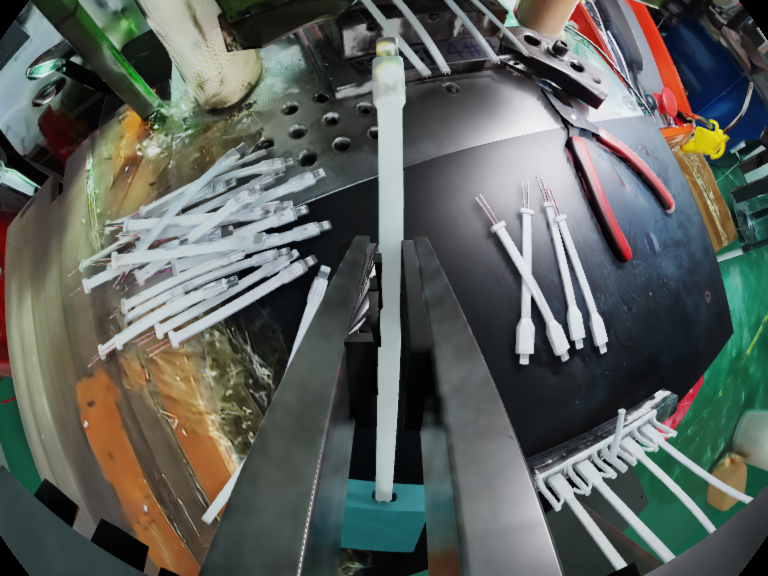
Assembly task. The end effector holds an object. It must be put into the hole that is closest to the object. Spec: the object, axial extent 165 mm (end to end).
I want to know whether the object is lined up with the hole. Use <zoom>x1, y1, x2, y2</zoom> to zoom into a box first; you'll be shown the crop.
<zoom>330, 440, 430, 540</zoom>
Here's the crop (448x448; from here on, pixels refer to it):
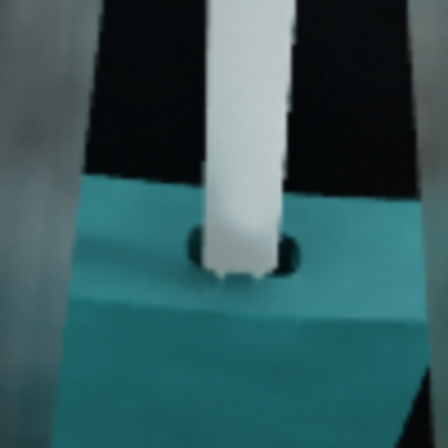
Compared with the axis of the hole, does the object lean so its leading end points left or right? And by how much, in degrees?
right, 6.8 deg
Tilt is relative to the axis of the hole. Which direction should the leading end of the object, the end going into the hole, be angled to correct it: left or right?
left
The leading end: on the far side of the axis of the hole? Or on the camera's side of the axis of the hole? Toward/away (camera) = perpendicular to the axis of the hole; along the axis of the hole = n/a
camera's side
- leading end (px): (239, 276)
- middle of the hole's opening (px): (243, 250)
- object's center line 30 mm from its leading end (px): (240, 55)
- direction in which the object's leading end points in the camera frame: [0.00, 0.97, 0.23]
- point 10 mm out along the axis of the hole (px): (257, 186)
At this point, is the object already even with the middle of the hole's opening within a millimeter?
yes
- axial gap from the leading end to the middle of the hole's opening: 0.7 mm
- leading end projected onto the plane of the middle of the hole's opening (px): (238, 280)
